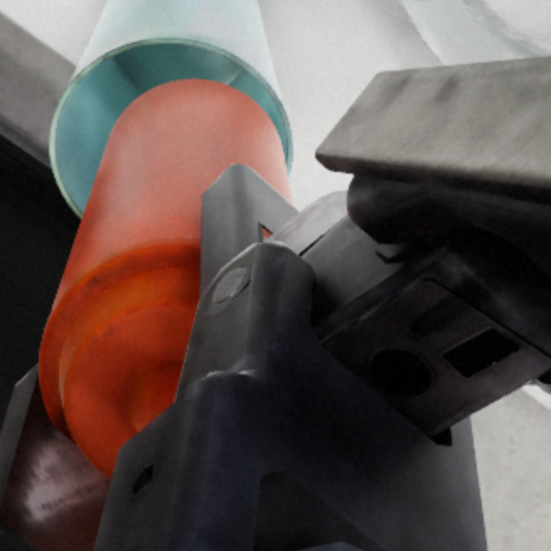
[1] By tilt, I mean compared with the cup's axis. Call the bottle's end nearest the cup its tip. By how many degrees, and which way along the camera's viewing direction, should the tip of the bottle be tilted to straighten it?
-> 9° toward the camera

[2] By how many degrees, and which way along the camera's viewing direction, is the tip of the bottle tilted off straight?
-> 9° away from the camera

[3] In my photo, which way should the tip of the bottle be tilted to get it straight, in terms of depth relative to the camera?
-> Toward the camera

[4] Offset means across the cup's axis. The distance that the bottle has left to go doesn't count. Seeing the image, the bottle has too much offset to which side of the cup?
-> The right

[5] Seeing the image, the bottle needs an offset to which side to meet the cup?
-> The left
